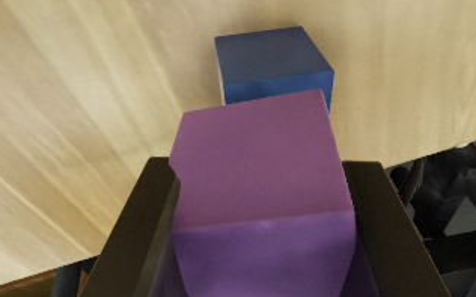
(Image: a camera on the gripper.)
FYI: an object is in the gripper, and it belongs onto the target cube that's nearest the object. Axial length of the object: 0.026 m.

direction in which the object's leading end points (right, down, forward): [0.04, -0.60, 0.80]
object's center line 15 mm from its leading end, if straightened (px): [282, 213]
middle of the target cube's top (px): [280, 121]
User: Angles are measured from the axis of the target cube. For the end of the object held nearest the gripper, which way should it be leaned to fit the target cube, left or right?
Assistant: right
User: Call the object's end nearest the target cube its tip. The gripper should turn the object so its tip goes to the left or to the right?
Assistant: So the tip goes to the left.
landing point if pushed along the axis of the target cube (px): [251, 108]
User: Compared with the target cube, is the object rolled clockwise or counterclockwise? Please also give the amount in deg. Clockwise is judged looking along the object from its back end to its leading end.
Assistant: 10° counterclockwise
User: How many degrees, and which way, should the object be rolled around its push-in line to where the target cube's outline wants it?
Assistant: 10° clockwise.
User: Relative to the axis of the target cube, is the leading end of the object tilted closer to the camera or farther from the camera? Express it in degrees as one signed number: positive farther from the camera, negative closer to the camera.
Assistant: 4
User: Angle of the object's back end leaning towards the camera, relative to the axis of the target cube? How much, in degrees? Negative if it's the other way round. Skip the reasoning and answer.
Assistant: 4
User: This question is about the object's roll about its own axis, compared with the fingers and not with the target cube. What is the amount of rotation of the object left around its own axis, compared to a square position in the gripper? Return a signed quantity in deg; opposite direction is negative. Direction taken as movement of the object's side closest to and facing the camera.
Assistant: 13
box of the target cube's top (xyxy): [222, 69, 336, 166]
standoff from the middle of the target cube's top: 14.0 mm
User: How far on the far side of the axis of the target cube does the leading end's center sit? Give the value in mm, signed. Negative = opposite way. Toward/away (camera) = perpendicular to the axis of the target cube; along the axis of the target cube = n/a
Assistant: -6.9
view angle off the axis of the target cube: 42°
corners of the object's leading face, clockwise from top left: [181, 110], [321, 86], [333, 183], [220, 197]
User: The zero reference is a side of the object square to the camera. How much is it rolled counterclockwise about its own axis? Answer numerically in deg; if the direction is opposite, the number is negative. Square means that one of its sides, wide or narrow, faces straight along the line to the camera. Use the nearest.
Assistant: 11
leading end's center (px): [263, 150]
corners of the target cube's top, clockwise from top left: [222, 85], [336, 69], [325, 151], [232, 166]
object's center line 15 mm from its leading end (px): [264, 213]
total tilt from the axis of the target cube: 11°
